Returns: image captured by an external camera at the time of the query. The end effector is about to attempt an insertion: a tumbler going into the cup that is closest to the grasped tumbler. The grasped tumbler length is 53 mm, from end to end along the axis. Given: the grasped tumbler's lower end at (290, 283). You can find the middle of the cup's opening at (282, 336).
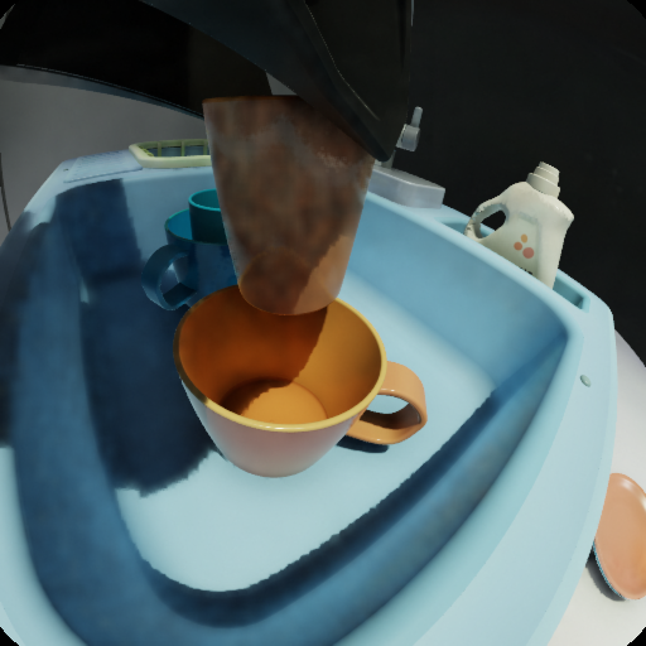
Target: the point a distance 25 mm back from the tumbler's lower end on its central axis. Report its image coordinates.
(291, 204)
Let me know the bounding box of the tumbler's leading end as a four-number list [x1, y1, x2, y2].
[239, 258, 340, 317]
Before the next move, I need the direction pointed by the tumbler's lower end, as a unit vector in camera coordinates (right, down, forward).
[-0.07, 0.74, 0.67]
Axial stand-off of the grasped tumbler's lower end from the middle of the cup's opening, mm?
7 mm
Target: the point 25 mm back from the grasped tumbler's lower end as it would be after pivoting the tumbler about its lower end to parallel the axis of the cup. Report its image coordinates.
(303, 202)
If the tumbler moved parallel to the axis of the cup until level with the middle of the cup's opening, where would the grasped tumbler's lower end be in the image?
(287, 303)
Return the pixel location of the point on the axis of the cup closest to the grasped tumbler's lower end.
(285, 315)
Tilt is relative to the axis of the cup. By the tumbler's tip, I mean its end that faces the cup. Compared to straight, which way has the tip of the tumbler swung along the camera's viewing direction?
Away from the camera
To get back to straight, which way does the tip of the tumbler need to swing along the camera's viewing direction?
Toward the camera
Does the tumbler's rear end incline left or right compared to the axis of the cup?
left
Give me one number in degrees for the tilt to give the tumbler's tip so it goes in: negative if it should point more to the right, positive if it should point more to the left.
+7°
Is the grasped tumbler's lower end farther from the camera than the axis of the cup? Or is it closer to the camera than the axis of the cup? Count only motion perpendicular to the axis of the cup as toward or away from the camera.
farther
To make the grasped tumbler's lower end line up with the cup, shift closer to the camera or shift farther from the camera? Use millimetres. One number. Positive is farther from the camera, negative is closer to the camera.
-16
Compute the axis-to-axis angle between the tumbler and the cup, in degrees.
8
